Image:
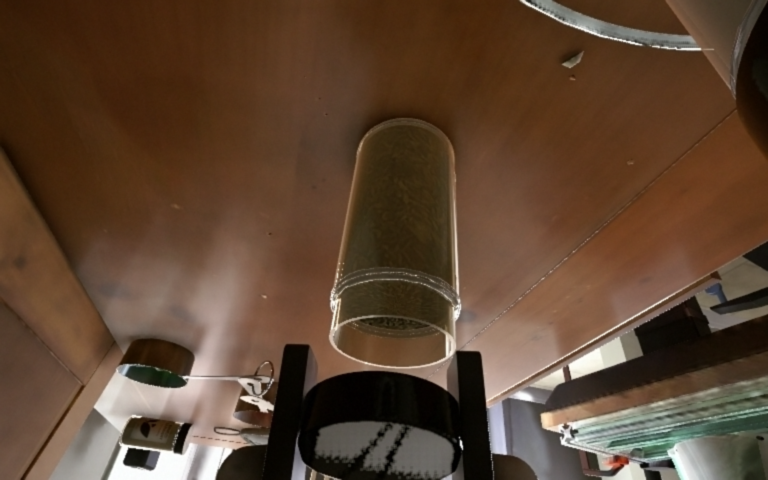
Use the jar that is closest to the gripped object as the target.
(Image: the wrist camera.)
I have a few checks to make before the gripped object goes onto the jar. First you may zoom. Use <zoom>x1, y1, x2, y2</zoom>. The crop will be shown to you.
<zoom>240, 240, 480, 480</zoom>
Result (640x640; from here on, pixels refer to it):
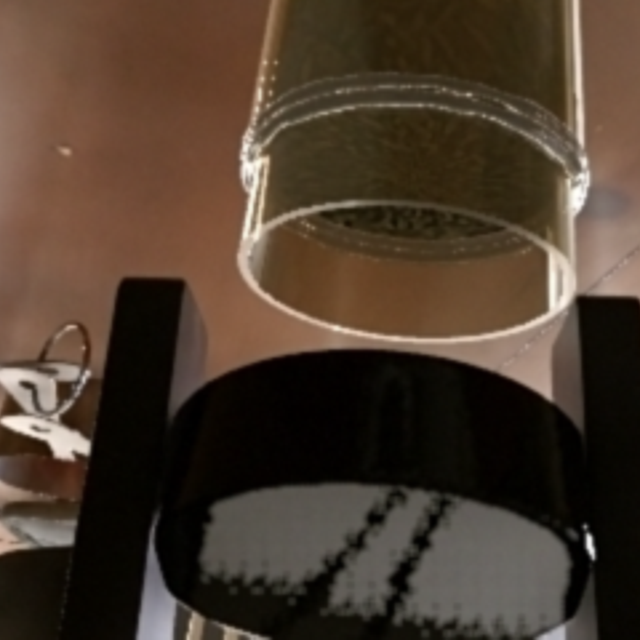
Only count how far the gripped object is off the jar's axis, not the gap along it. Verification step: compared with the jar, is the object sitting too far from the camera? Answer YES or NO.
YES
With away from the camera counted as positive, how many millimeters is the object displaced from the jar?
1.8 mm
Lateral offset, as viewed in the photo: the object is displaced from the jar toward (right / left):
Left
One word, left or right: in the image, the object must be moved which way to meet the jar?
right
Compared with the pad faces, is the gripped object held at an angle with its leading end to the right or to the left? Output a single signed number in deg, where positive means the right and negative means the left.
2
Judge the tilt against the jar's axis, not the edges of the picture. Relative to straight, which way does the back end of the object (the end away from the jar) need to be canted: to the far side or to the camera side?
Far side
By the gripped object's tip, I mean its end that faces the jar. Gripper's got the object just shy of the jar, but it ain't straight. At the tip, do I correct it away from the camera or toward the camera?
Toward
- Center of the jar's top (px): (405, 279)
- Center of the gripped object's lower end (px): (377, 459)
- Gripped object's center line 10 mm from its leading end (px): (371, 556)
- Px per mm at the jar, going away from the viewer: 3.5
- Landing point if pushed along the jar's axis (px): (391, 284)
